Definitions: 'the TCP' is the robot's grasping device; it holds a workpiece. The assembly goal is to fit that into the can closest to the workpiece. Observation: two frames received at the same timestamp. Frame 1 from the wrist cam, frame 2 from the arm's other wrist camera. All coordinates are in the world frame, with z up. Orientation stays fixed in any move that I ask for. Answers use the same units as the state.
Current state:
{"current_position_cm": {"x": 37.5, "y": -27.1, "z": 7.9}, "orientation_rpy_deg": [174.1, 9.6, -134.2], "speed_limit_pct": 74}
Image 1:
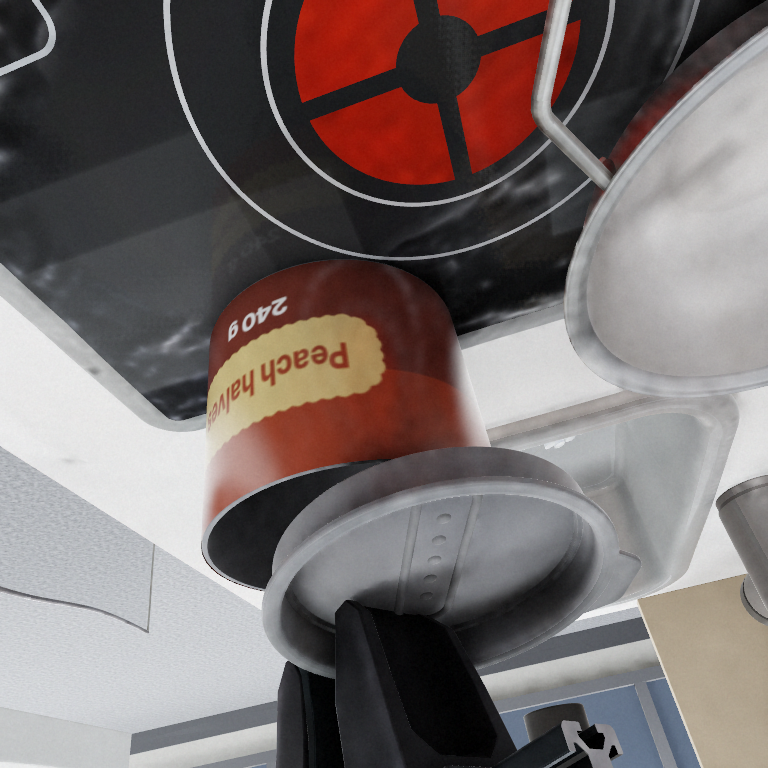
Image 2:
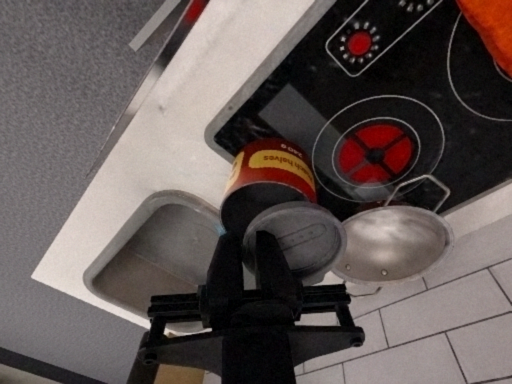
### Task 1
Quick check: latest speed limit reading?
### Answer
74%
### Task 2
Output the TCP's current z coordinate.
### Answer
7.9
